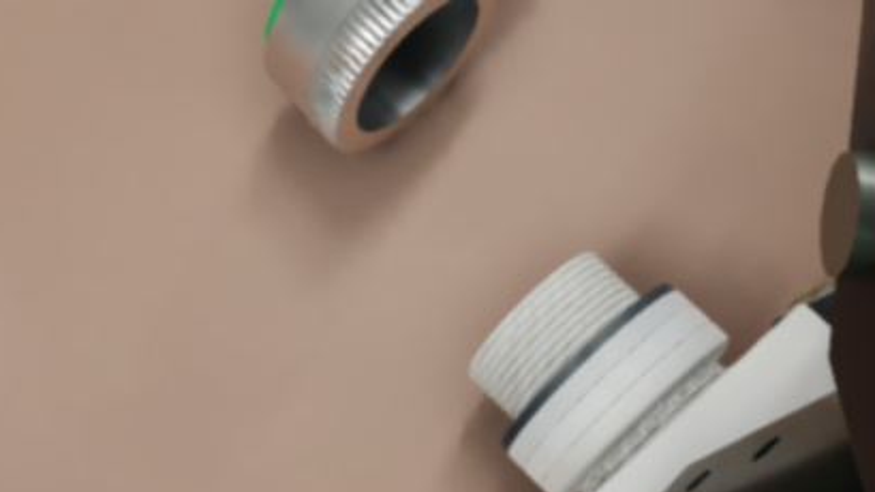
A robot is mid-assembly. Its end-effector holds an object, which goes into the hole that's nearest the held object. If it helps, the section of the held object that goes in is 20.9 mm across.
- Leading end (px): [529, 314]
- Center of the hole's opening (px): [417, 66]
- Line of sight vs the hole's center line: 70°
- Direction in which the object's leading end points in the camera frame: [-0.65, -0.70, 0.29]
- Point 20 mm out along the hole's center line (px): [532, 168]
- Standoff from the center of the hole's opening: 32.4 mm
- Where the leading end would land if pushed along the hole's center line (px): [345, 142]
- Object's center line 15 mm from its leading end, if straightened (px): [622, 400]
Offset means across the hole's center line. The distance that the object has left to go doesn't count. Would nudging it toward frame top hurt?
No
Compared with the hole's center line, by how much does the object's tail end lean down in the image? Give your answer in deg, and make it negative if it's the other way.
1
